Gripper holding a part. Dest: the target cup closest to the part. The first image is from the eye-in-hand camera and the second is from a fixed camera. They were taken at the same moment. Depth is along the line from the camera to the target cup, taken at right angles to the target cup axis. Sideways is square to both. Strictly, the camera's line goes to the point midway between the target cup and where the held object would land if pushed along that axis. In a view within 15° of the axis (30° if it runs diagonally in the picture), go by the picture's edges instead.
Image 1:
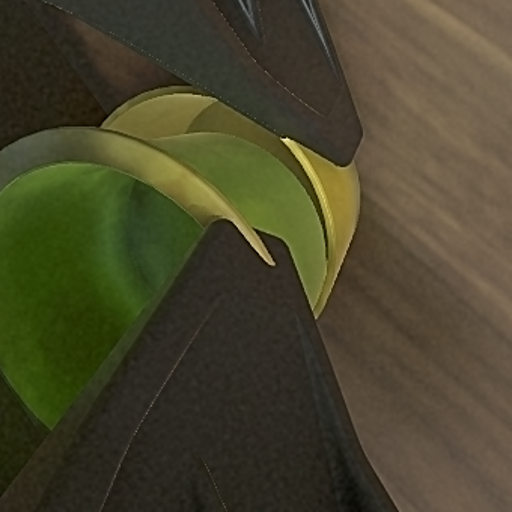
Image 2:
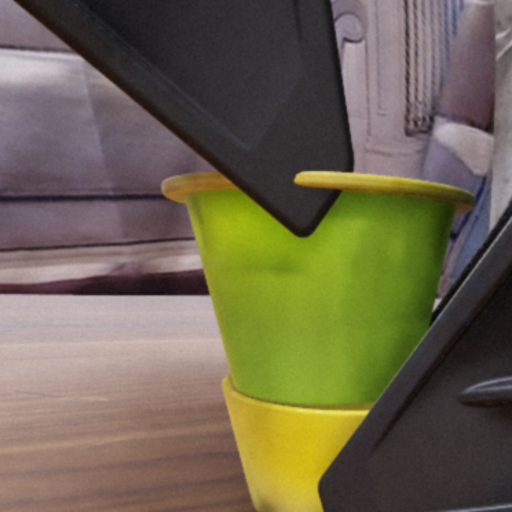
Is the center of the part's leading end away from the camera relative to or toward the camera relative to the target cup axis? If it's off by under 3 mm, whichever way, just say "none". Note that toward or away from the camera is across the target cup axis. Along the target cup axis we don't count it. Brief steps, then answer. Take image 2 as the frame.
Image 2: leading end at (326, 380), target cup at (342, 379)
Image 1: leading end at (219, 242), target cup at (195, 233)
Let g be the gap along the axis, d the offset away from image 2's camera, and s the offset to the right in image 2
s ≈ -3.5 mm
In image 2 it looks -0.2 mm out along the axis: 0.97 g + 0.23 d = -0.2
In image 1 it looks -2.6 mm out along the axis: 0.59 g + 0.81 d - 0.01 s = -2.6
Solving: g = 0.7 mm, d = -3.8 mm
So: toward
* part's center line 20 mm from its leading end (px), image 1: (159, 288)
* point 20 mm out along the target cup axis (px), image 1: (131, 275)
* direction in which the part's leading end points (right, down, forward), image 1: [0.52, -0.31, 0.80]
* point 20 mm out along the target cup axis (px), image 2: (344, 285)
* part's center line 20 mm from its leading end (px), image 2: (325, 281)
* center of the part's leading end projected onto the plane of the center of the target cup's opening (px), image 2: (326, 383)
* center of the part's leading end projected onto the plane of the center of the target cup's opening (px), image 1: (221, 240)
